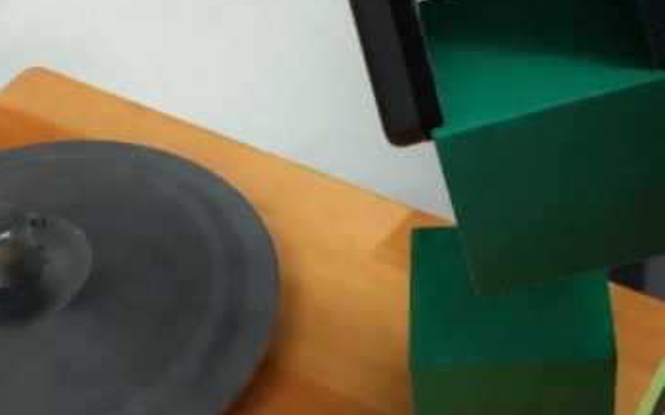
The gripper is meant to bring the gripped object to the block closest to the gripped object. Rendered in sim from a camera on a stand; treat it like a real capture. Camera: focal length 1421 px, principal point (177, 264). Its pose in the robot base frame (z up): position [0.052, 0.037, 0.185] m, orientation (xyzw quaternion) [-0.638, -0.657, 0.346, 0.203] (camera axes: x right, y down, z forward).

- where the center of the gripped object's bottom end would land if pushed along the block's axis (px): (564, 293)

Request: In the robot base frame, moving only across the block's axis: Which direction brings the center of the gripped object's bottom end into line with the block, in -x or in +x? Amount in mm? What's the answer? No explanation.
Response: -x, 1.6 mm

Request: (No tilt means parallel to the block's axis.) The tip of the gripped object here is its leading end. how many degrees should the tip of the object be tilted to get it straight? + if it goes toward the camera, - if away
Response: +2°

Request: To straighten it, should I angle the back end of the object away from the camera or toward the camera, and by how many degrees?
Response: Away from the camera, 2 degrees

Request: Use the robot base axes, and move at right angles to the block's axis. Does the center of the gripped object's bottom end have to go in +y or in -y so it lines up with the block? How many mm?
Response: -y, 8.1 mm
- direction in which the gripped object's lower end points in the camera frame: [0.33, 0.68, 0.66]

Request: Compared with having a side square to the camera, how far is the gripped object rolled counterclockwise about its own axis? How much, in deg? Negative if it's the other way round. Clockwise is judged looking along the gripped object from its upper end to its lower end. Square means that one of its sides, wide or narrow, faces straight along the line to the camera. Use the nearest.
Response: +3
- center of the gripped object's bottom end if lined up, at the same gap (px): (505, 197)

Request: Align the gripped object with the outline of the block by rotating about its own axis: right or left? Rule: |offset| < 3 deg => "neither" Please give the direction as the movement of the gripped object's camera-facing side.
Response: left
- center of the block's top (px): (507, 288)

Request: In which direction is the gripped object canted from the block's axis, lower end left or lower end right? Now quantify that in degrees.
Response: right, 9 deg

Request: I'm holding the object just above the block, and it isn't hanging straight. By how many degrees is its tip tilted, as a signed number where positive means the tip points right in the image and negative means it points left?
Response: 9°

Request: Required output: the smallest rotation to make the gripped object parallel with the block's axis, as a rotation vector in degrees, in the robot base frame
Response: [-9, -1, 0]
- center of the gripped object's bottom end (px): (566, 201)
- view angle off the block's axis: 45 deg
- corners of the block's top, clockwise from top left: (409, 225), (601, 217), (619, 359), (407, 364)

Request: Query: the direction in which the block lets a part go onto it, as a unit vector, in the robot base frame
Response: [0.00, 0.00, -1.00]

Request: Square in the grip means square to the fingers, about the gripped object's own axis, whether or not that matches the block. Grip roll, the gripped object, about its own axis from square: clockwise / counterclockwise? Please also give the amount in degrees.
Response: 0 deg

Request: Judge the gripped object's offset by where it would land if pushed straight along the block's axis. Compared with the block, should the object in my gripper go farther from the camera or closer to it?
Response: It should go farther from the camera.

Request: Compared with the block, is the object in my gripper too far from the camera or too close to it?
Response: It's too close to the camera.
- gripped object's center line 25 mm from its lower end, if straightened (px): (568, 55)

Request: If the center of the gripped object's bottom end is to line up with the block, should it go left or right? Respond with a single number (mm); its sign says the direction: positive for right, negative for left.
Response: -8.2

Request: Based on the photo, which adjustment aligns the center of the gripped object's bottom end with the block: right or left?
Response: left

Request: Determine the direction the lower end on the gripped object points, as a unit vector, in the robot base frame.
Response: [-0.02, 0.15, -0.99]
